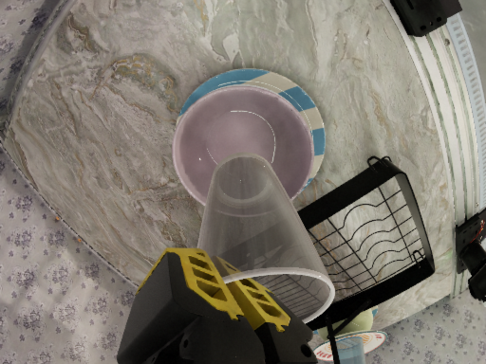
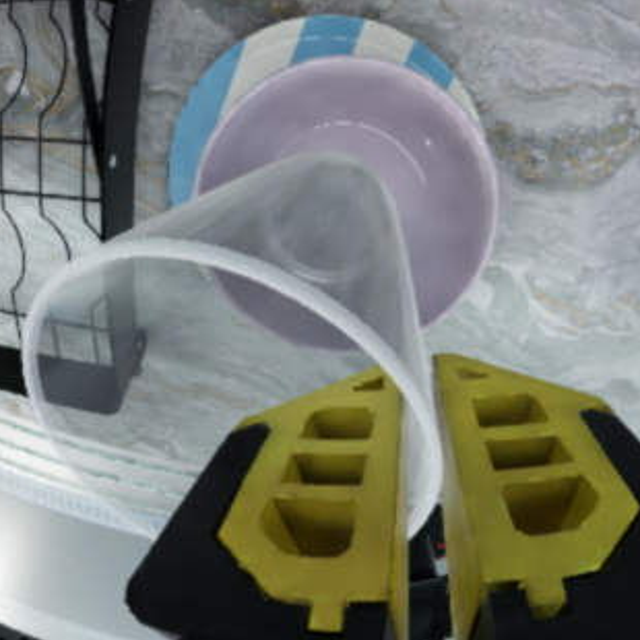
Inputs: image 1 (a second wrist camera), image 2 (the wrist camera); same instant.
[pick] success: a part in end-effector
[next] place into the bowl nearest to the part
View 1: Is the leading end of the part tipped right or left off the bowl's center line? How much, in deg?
9° left
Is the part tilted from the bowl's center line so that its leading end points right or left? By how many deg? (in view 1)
9° left
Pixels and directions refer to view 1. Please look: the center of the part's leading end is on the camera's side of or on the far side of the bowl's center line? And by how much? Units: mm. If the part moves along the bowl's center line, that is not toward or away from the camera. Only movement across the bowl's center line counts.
10 mm to the far side
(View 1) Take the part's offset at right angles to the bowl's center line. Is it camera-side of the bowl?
No.
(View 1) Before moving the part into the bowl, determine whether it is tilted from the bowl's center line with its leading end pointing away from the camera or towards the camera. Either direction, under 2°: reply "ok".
Towards
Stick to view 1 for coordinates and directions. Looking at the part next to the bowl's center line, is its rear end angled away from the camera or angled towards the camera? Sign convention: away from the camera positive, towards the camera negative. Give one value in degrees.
3
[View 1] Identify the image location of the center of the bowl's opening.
[241, 160]
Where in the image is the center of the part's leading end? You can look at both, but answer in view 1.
[243, 179]
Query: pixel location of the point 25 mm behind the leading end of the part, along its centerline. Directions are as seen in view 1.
[245, 194]
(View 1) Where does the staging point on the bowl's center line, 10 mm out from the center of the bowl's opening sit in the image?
[240, 164]
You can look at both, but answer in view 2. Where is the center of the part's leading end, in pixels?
[326, 218]
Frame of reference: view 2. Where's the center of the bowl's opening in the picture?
[347, 217]
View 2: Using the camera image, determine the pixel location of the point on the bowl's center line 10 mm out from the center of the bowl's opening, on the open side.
[347, 223]
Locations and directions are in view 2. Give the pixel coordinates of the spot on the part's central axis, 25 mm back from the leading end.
[316, 239]
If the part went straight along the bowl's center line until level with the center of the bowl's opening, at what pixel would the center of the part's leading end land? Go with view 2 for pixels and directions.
[327, 206]
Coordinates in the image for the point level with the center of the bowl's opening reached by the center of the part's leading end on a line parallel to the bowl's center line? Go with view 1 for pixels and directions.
[244, 169]
